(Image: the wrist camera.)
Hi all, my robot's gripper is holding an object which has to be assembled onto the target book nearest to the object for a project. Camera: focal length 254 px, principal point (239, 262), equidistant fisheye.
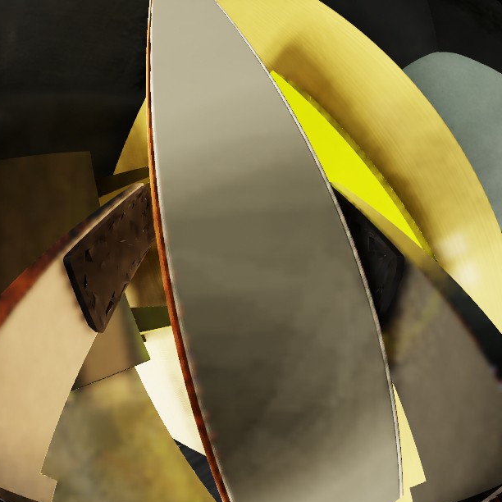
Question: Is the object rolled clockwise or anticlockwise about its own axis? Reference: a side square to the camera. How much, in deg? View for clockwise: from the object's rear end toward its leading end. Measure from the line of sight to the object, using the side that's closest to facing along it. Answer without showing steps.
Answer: anticlockwise, 26.8 deg

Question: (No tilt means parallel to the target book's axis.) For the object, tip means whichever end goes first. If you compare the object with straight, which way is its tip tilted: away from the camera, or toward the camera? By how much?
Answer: Toward the camera, 25.7 degrees

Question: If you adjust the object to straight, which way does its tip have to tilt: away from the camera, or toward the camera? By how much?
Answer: Away from the camera, 25.7 degrees

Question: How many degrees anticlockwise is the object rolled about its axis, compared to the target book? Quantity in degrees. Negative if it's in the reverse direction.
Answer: -6.4

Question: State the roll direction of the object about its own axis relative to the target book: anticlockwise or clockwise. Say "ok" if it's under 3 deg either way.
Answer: clockwise

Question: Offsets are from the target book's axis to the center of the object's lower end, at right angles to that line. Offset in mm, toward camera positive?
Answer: 10.4 mm
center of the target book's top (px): (286, 241)
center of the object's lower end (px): (226, 216)
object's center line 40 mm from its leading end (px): (156, 225)
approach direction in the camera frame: [0.71, -0.20, 0.68]
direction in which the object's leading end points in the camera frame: [0.94, -0.16, 0.30]
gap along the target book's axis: 67.5 mm
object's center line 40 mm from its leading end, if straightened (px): (164, 224)
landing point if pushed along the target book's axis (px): (292, 211)
